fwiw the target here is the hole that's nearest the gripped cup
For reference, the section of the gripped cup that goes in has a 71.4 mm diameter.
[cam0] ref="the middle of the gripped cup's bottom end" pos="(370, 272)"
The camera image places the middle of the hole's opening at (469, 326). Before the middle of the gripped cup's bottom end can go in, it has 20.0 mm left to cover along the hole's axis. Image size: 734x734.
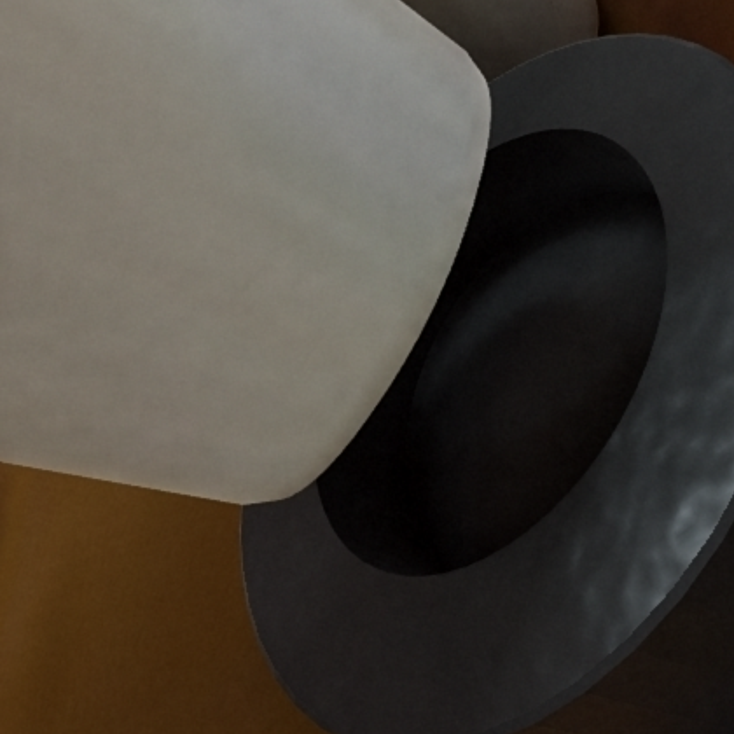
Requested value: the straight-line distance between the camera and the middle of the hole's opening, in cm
13.6 cm
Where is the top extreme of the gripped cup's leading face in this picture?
(469, 72)
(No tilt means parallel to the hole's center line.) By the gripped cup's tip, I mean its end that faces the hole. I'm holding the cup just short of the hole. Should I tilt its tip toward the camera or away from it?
Away from the camera.
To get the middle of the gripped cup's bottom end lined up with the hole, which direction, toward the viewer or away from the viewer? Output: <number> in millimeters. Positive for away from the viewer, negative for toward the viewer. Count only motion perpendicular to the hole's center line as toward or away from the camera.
0.0
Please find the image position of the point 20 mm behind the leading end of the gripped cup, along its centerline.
(237, 211)
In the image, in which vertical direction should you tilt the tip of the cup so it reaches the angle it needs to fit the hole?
Down
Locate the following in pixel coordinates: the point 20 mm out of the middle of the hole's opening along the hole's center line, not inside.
(372, 268)
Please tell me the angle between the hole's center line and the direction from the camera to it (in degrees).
54
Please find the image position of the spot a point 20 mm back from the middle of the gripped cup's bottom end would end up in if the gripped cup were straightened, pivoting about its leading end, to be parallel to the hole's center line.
(252, 202)
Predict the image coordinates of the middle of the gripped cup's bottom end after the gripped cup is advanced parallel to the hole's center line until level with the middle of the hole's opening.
(467, 329)
